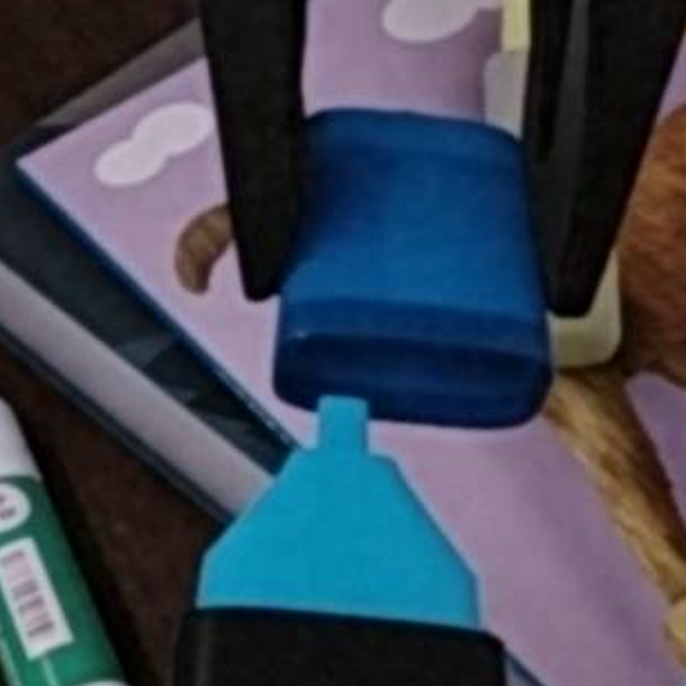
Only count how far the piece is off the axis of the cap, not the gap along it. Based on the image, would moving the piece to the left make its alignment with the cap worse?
Yes

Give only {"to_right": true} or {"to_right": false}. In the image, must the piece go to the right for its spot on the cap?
{"to_right": true}

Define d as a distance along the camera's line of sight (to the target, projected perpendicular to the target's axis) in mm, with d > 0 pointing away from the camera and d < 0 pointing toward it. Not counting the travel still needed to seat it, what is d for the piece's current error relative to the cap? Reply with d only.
-2.1

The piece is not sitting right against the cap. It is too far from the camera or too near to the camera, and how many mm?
Too near to the camera, by 2.1 mm.
